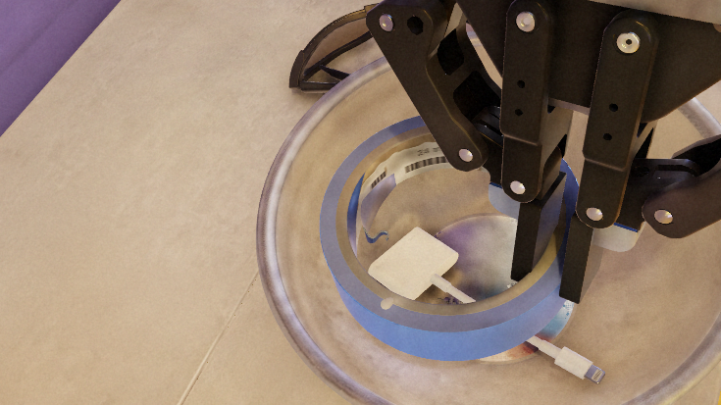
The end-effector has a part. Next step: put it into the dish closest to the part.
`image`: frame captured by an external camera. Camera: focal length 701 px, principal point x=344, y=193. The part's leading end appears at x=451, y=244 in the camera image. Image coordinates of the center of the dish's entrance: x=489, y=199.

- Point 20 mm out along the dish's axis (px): x=489, y=169
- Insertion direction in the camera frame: [0.18, 0.57, 0.80]
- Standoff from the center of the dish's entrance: 0.12 cm
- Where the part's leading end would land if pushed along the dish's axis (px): x=451, y=246
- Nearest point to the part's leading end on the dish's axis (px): x=489, y=197
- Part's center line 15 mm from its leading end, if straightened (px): x=449, y=224

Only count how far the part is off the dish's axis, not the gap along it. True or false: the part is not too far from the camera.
True

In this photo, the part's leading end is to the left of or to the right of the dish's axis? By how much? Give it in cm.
Left, 1.62 cm

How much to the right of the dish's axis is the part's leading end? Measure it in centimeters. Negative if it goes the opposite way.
-1.62

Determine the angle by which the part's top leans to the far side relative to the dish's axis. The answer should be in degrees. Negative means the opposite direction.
0.2
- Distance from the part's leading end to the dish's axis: 2.67 cm
